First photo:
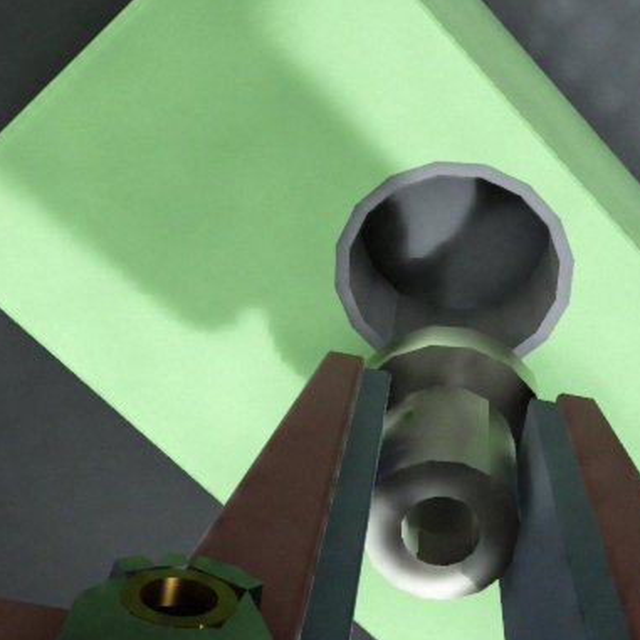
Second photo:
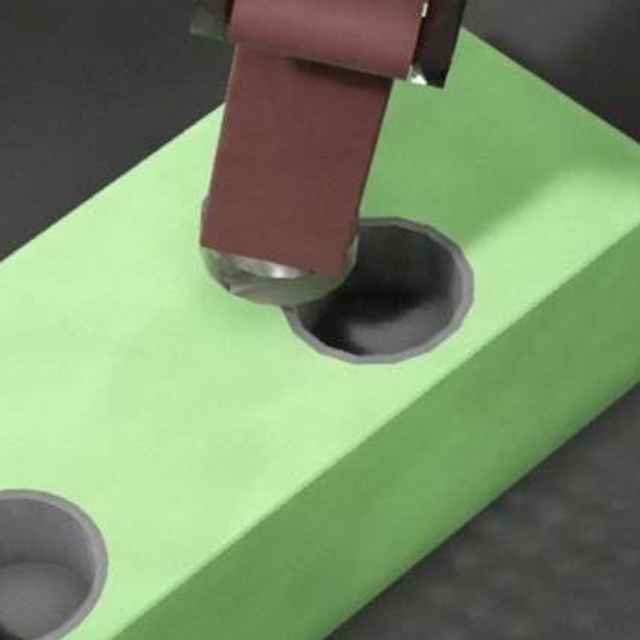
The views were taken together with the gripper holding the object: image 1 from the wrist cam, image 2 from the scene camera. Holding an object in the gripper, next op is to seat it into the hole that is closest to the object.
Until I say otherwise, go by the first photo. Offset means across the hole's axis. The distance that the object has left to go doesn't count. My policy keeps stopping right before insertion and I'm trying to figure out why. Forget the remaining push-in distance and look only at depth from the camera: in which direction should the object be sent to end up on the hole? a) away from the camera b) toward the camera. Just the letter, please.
b

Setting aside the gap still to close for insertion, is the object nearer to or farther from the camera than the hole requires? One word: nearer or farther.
farther

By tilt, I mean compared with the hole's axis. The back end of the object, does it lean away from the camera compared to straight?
No

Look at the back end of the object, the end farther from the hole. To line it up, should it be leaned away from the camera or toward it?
Away
